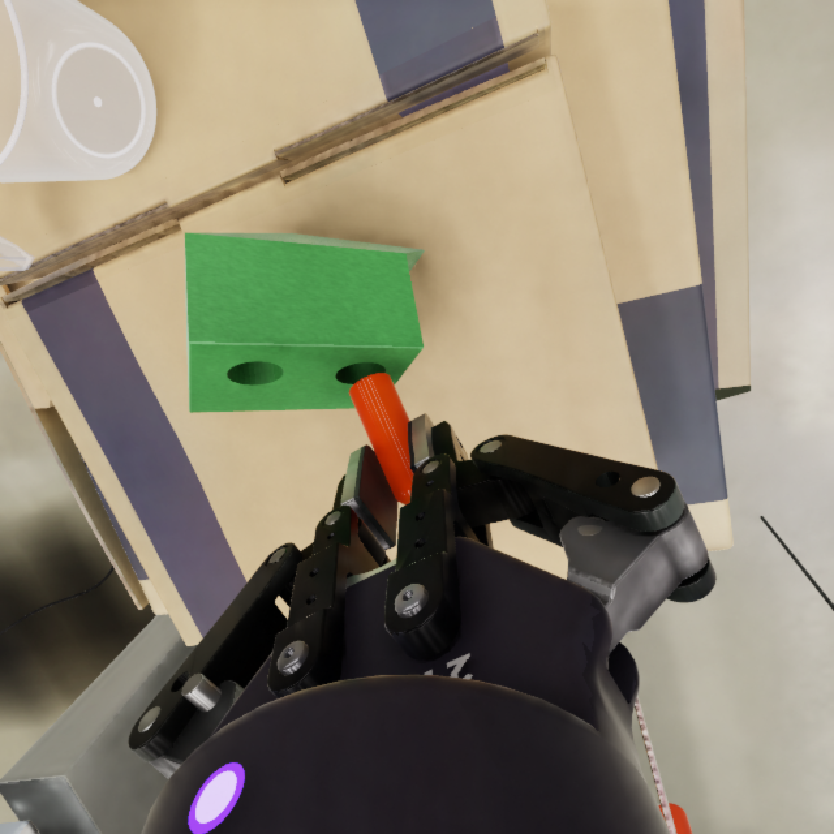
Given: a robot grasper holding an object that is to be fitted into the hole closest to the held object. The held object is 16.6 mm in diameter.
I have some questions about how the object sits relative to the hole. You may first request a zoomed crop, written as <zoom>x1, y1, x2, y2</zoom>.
<zoom>230, 280, 460, 510</zoom>
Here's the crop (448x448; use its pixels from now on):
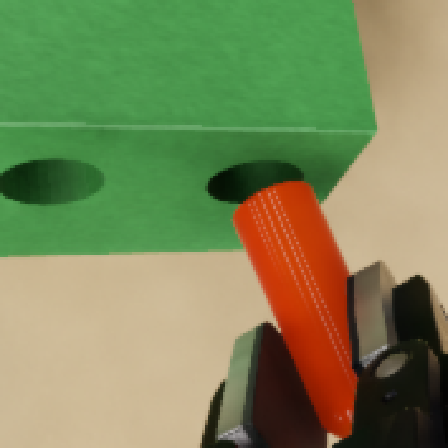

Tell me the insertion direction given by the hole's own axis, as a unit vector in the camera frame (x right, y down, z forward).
[-0.17, -0.93, 0.32]

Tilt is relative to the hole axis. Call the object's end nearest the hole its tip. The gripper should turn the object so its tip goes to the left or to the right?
So the tip goes to the right.

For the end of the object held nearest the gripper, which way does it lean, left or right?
right

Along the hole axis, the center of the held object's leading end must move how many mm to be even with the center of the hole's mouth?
6.1 mm

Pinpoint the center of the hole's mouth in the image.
(255, 183)

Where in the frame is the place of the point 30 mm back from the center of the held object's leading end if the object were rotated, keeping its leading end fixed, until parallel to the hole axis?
(294, 353)

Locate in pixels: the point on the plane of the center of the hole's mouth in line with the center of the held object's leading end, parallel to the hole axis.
(267, 174)

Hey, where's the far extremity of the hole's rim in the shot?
(258, 202)

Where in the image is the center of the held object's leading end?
(271, 203)

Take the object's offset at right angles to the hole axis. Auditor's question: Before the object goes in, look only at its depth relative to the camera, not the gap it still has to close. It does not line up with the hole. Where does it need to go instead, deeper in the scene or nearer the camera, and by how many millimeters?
Deeper in the scene, 3.0 mm

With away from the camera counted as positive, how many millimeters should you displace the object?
3.0 mm

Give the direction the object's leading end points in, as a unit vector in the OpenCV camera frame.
[-0.40, -0.86, 0.31]

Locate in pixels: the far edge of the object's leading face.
(274, 220)

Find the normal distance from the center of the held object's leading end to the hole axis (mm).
3.9 mm
